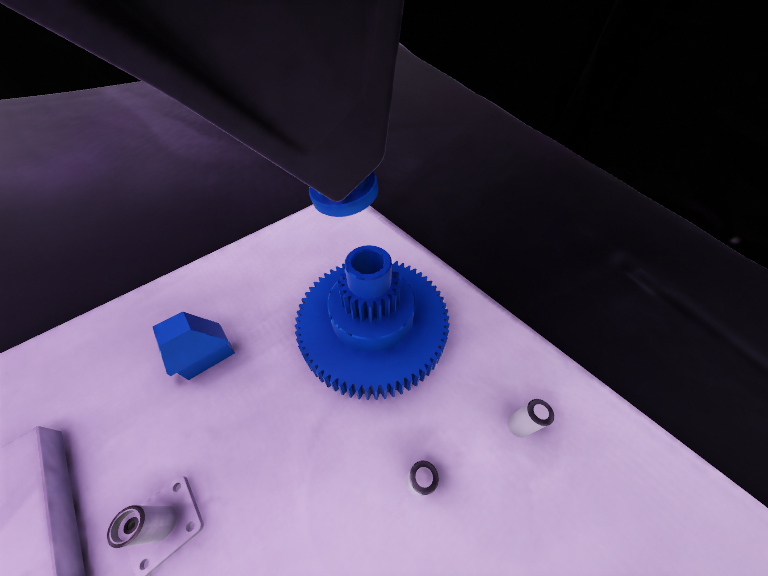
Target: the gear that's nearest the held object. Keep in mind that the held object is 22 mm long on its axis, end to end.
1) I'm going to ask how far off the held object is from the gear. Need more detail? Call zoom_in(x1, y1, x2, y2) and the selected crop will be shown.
zoom_in(210, 130, 450, 370)
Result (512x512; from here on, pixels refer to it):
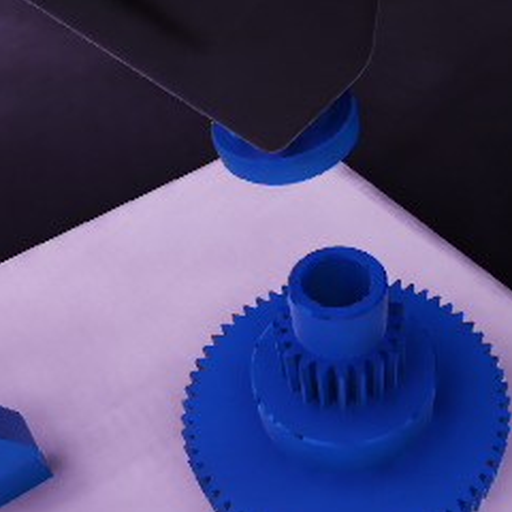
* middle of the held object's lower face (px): [289, 139]
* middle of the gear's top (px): [337, 279]
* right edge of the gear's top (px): [388, 274]
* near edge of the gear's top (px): [341, 319]
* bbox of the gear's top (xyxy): [286, 243, 387, 318]
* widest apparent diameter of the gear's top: 102 px
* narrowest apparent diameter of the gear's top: 75 px
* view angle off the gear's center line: 42°
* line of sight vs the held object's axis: 54°
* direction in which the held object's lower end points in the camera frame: [0.13, 0.56, 0.82]
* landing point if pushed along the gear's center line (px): [313, 326]

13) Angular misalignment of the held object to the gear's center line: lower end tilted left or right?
right

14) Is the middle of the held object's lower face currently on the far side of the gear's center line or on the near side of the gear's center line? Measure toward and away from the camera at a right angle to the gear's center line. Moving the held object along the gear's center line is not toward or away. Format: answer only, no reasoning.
near side

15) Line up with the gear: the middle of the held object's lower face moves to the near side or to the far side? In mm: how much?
far side, 8.5 mm

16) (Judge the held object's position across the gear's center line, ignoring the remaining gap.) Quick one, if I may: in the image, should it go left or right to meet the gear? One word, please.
right
